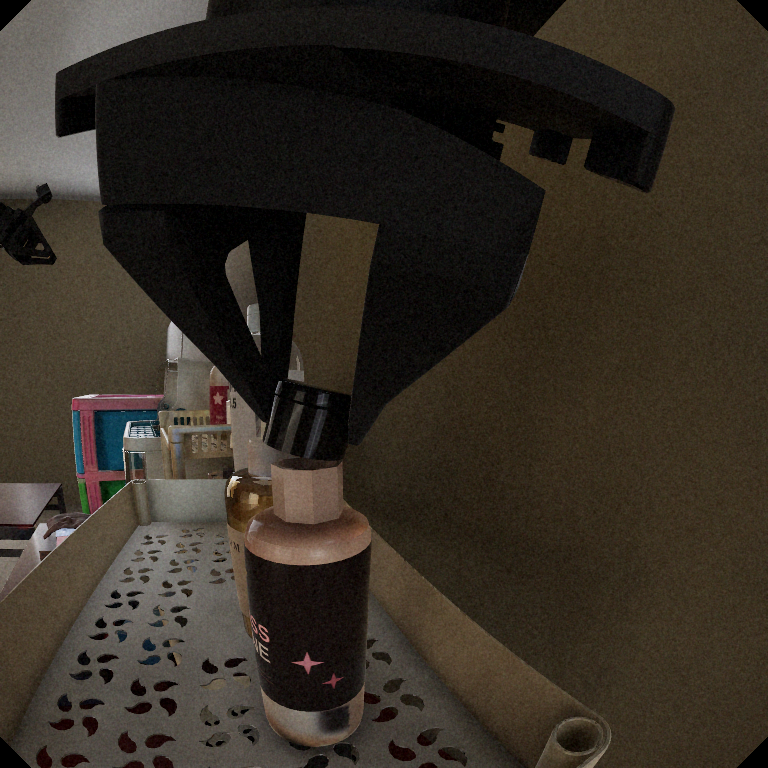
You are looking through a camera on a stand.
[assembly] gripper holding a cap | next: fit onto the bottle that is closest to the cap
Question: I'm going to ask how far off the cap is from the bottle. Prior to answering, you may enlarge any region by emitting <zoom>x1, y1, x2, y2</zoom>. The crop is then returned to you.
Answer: <zoom>240, 360, 390, 510</zoom>
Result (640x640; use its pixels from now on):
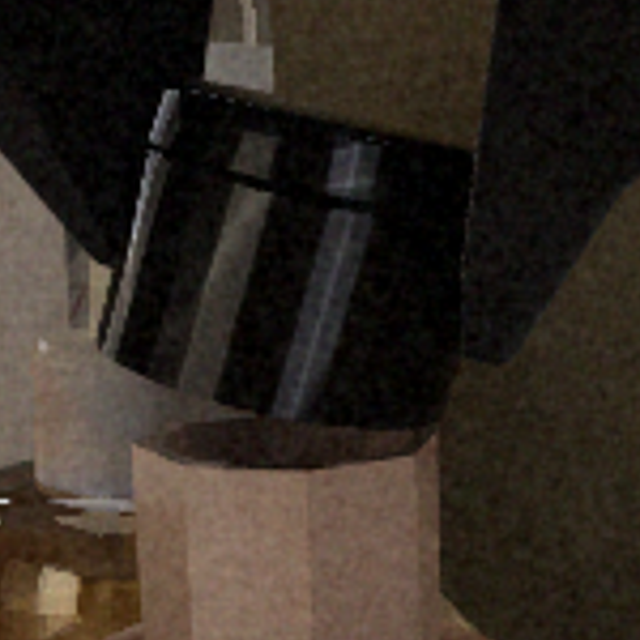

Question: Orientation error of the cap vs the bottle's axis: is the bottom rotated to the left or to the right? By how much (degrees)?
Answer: Left, 12 degrees

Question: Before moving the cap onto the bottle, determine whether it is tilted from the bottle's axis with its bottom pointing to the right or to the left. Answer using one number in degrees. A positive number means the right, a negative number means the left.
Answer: -12

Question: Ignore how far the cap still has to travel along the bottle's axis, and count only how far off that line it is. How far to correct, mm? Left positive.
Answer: -0.8 mm

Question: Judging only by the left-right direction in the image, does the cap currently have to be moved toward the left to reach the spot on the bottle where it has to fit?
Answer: No
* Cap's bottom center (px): (273, 373)
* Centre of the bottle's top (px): (285, 436)
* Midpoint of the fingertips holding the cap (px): (321, 254)
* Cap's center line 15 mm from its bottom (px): (315, 172)
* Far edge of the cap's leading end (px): (274, 338)
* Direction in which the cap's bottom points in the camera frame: [-0.22, 0.98, -0.01]
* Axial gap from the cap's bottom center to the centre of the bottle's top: 3.9 mm
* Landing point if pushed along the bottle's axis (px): (274, 425)
